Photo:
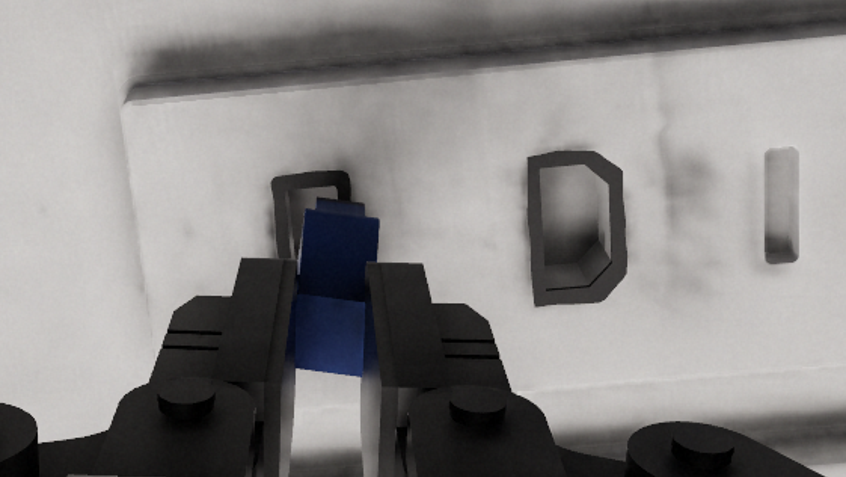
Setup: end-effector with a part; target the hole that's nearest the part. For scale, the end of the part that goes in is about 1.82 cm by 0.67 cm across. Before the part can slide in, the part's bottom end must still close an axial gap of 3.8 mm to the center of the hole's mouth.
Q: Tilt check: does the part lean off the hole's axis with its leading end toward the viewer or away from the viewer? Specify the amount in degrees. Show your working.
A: If it were straight, the part would be seen about 20° from end-on
It's seen about 20° from end-on
Its rear end leans 20 - 20 = 0°
Answer: 0 degrees
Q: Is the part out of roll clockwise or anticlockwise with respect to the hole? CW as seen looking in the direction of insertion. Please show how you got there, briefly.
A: Across its leading end, its midline runs from [307, 258] to [355, 265]
Matched to the hole, that would run from [307, 264] to [355, 260]
So it's rolled about 13° clockwise
Answer: clockwise
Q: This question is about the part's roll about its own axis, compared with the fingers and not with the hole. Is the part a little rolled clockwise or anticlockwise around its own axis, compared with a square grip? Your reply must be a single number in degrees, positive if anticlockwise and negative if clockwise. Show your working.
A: Across its leading end, its midline runs from [307, 258] to [355, 265]
Square in the fingers, that would run from [307, 261] to [355, 262]
So it's rolled about 6° clockwise
Answer: -6
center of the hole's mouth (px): [316, 252]
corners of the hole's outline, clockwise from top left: [283, 189], [337, 185], [349, 313], [296, 318]
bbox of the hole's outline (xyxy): [283, 185, 349, 318]
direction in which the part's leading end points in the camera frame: [0.01, -0.26, 0.97]
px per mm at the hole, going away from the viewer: 6.7
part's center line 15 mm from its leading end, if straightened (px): [331, 303]
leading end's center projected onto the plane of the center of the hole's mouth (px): [331, 252]
